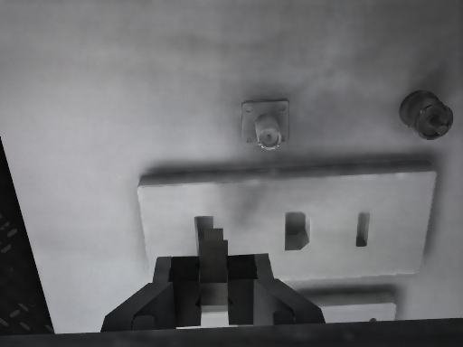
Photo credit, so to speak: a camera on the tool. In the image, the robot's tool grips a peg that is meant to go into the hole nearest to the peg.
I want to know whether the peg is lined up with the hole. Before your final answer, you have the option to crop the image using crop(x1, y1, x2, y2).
crop(140, 170, 290, 320)
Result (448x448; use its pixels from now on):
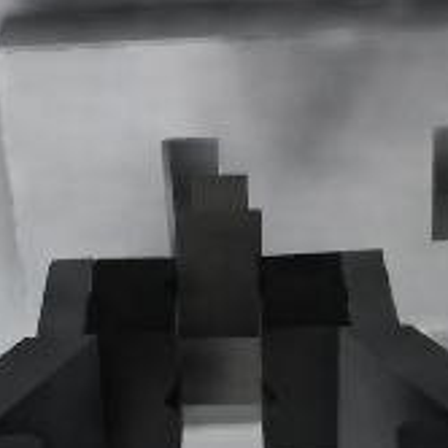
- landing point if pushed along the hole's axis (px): (221, 178)
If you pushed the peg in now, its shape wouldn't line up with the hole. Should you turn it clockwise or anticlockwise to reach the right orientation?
Turn it anticlockwise.
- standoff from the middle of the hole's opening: 1.30 cm
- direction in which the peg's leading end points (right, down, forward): [-0.03, -0.46, 0.89]
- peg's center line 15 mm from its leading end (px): (220, 310)
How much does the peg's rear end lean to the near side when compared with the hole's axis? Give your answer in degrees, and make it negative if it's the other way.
-0.7
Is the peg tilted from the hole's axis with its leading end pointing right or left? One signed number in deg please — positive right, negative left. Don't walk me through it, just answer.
0.2
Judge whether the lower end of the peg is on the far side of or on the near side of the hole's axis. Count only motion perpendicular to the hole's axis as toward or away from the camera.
near side
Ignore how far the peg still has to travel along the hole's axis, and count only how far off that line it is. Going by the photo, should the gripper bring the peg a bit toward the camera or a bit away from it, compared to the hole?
A bit away from the camera, 3.5 mm.
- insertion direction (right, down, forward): [-0.03, -0.44, 0.90]
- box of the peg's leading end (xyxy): [193, 174, 248, 292]
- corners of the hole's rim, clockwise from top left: (161, 139), (217, 137), (225, 256), (171, 259)
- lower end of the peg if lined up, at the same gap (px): (191, 256)
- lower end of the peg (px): (221, 234)
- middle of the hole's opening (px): (194, 199)
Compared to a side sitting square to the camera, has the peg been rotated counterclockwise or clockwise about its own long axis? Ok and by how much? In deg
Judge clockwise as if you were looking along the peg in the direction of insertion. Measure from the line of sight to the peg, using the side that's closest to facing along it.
1.5° counterclockwise
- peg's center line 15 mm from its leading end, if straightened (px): (221, 309)
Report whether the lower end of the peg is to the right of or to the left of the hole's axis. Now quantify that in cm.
0.37 cm right
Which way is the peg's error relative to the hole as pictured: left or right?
Right
